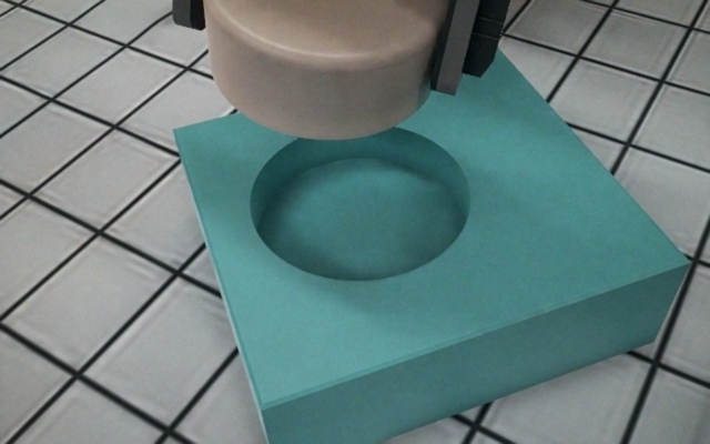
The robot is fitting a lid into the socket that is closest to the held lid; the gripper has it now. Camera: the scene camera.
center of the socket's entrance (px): (359, 194)
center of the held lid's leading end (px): (324, 58)
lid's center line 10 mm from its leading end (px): (326, 29)
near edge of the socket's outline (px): (366, 280)
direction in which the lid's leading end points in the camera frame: [-0.08, 0.60, 0.79]
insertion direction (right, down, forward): [0.03, 0.68, 0.73]
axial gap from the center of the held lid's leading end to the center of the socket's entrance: 39.2 mm
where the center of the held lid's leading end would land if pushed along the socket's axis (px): (332, 161)
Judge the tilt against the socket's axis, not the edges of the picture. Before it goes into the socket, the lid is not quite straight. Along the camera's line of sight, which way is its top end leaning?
Toward the camera
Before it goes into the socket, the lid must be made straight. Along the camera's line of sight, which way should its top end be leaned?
Away from the camera
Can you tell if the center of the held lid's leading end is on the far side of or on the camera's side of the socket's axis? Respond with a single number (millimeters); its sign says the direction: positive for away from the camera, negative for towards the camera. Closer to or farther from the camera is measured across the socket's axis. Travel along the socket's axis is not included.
15.5
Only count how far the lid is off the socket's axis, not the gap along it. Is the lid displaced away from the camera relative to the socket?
Yes
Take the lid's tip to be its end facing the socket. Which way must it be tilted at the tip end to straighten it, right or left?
right
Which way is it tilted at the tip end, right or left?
left
